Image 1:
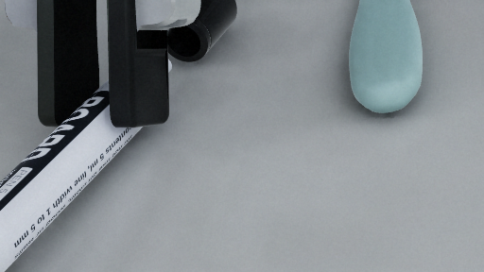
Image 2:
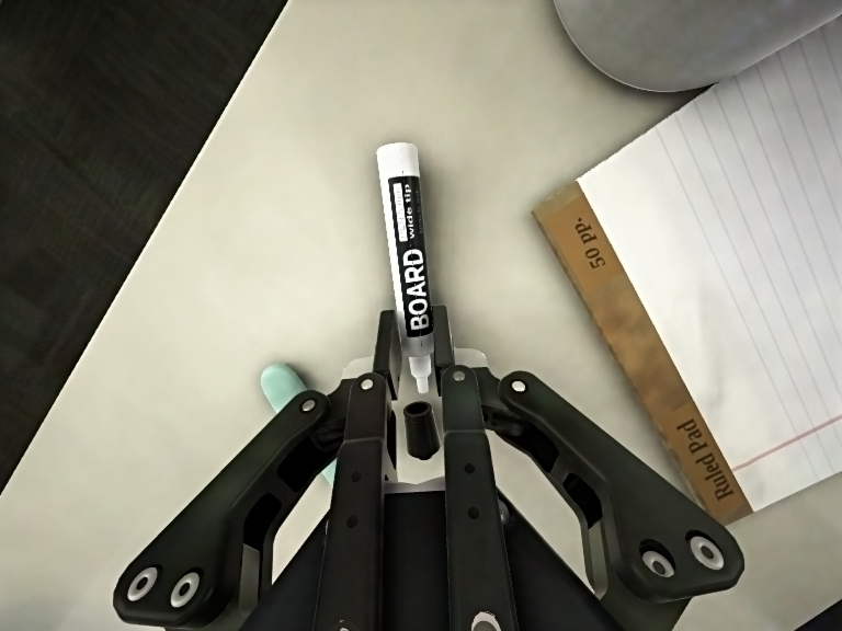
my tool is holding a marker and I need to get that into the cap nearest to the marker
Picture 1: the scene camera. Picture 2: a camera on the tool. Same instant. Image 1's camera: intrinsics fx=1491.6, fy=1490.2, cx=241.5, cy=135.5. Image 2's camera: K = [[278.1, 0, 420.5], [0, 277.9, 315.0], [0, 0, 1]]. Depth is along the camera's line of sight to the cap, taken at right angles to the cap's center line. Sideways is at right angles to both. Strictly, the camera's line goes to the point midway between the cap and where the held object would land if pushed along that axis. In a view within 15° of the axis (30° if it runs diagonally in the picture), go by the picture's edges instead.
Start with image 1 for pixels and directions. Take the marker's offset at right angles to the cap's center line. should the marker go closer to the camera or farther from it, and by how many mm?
closer to the camera, 5.6 mm
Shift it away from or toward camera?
Toward
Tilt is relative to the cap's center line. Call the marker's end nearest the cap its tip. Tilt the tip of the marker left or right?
Left
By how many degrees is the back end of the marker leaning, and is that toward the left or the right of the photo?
6°, toward the left.
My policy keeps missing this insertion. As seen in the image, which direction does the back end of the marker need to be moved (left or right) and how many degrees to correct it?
Right, 6 degrees
